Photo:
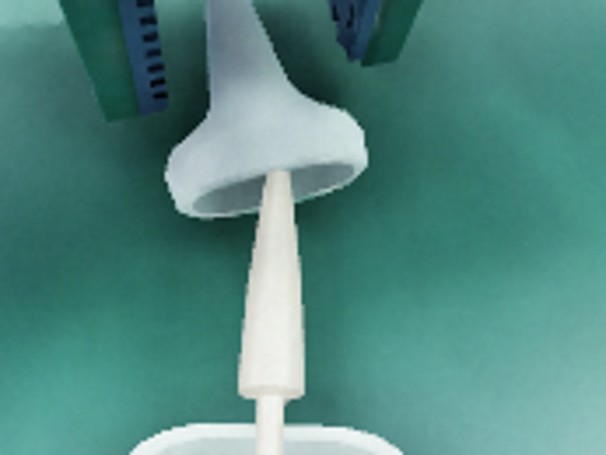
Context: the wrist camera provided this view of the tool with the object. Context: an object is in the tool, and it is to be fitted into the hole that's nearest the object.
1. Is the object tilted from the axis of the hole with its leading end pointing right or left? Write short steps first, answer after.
Leading end at (278, 174)
20 mm back along its center line: (272, 346)
If it were straight, that would be at (322, 339)
The difference has a component of 50.2 px left
At about 9.36 px/mm, that's 50.2 / 9.36 = 5.4 mm
Its tail end leans asin(5.4 / 20) = 16° that way, so its leading end points right
Final answer: right

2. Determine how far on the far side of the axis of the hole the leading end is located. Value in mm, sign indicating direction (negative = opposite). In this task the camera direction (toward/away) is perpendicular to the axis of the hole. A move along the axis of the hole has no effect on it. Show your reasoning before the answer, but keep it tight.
Leading end at (278, 174), hole at (275, 187)
Gap along the axis ≈ 1.8 mm
Pushed straight in, it lands at (274, 162)
Its miss has a component of 24.7 px toward the camera
Scale that way ≈ 3.6 px/mm
Offset = 24.7 / 3.6 = 6.9 mm
Final answer: -6.9
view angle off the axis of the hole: 64°
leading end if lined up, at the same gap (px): (278, 199)
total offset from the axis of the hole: 6.9 mm
